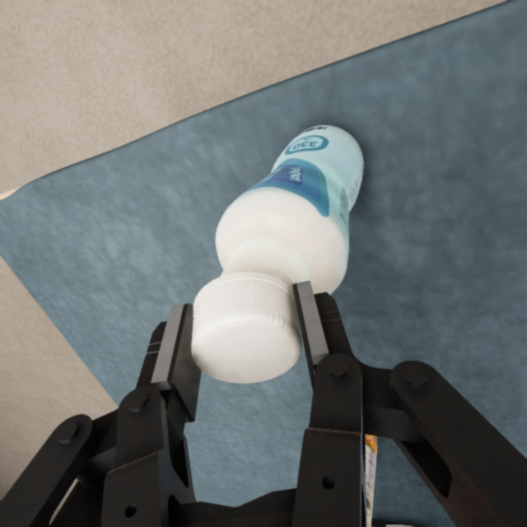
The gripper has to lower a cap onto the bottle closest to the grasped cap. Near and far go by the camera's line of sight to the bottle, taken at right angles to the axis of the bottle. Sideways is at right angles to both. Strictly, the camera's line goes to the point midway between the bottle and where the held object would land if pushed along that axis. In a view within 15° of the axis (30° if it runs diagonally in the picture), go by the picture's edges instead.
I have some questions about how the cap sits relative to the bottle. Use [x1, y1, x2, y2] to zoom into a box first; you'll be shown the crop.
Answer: [190, 200, 380, 390]
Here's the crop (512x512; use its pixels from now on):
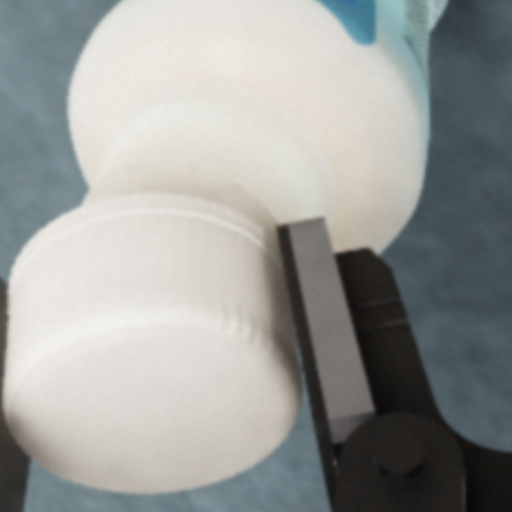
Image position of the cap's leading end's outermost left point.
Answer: (12, 266)
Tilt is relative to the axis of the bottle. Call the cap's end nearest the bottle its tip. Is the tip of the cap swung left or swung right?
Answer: It's swung left.
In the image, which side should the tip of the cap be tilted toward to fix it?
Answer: Right
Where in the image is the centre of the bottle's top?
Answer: (183, 255)
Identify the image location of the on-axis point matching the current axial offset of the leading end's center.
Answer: (161, 297)
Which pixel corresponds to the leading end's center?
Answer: (150, 294)
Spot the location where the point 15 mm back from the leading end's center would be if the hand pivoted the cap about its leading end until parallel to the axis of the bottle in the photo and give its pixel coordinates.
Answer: (111, 366)
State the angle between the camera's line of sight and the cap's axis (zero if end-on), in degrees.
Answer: 48.5
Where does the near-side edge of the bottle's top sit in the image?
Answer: (225, 175)
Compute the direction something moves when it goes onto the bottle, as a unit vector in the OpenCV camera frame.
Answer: [0.30, -0.54, 0.78]
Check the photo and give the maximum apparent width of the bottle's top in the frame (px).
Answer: 229
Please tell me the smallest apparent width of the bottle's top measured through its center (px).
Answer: 167
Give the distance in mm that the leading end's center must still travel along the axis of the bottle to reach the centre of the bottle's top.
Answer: 10 mm
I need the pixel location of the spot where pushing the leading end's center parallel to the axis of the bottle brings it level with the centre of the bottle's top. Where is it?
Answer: (172, 252)
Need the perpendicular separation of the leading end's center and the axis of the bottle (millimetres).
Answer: 2
